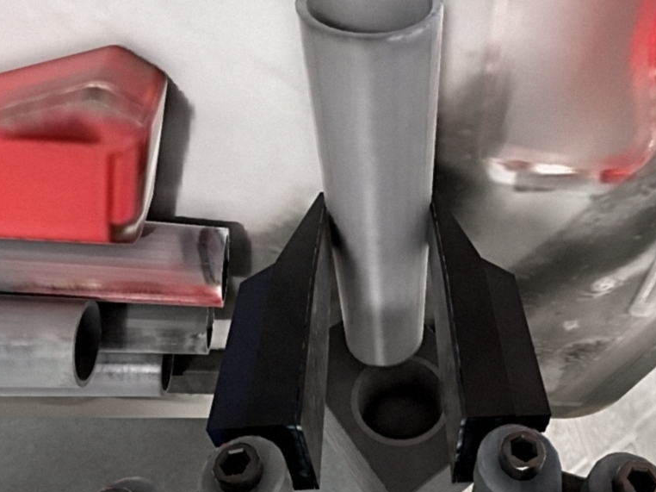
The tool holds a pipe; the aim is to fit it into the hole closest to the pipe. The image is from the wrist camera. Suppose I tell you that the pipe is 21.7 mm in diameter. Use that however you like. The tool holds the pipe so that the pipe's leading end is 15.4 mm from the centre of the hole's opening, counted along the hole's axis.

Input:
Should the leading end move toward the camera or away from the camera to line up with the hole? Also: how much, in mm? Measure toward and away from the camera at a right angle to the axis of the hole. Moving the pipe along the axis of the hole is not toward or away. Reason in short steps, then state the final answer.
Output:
Leading end at (384, 333), hole at (401, 397)
Gap along the axis ≈ 15.4 mm
Pushed straight in, it lands at (385, 361)
Its miss has a component of 35.8 px away from the camera
Scale that way ≈ 2.97 px/mm
Offset = 35.8 / 2.97 = 12.1 mm
=> toward, 12.1 mm
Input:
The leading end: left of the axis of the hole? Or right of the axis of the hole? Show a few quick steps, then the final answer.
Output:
Leading end at (384, 333), hole at (401, 397)
Gap along the axis ≈ 15.4 mm
Pushed straight in, it lands at (385, 361)
Its miss has a component of 14.9 px left
Scale that way ≈ 3.34 px/mm
Offset = 14.9 / 3.34 = 4.5 mm
=> left
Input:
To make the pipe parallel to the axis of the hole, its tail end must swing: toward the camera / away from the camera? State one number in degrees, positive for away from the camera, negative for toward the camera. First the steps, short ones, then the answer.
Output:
Leading end at (384, 333)
50 mm back along its center line: (378, 205)
If it were straight, that would be at (378, 201)
The difference has a component of 3.6 px toward the camera
At about 3.25 px/mm, that's 3.6 / 3.25 = 1.1 mm
Its tail end leans asin(1.1 / 50) = 1° that way, so its leading end points away from the camera
=> 1
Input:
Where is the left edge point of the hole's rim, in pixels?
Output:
(356, 398)
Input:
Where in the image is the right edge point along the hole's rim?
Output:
(445, 395)
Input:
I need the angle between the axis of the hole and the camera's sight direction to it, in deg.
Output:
27°
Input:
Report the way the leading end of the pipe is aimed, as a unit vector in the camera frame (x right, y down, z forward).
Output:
[-0.03, 0.61, 0.79]
